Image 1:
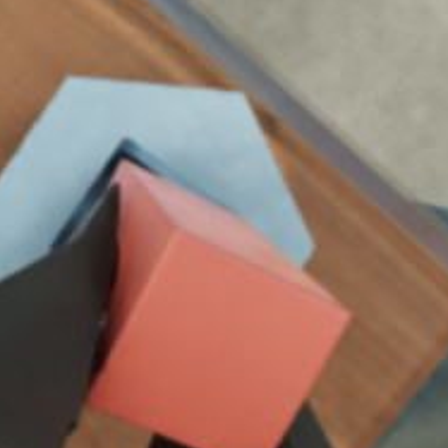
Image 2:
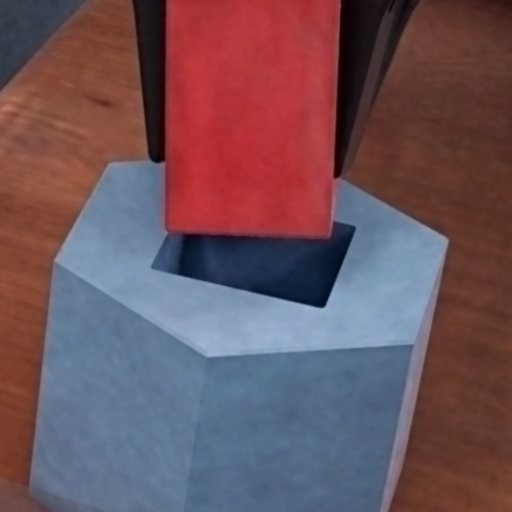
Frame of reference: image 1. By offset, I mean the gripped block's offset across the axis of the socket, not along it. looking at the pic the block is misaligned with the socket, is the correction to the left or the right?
to the left
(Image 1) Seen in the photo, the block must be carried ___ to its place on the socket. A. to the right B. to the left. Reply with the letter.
B
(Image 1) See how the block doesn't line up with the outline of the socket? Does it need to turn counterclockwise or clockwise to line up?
clockwise
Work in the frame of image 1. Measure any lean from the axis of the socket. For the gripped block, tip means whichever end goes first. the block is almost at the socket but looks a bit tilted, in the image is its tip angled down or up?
its tip is angled up.
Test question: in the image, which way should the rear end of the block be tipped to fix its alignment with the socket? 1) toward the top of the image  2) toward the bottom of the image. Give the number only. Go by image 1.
1
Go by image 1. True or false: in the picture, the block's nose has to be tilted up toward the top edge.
False
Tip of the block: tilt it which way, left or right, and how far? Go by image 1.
3° to the right
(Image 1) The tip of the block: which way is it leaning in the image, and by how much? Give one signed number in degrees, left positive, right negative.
3°
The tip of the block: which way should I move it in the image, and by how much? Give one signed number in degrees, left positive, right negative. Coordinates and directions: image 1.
-3°
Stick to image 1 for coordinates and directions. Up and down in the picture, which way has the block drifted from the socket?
Down
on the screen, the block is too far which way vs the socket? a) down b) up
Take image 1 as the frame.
a
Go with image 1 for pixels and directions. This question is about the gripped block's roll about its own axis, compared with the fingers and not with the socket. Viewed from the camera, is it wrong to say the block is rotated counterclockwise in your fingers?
No
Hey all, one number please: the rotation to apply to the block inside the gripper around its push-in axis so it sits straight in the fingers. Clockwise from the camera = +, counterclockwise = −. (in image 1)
8°
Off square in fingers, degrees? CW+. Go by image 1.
-8°
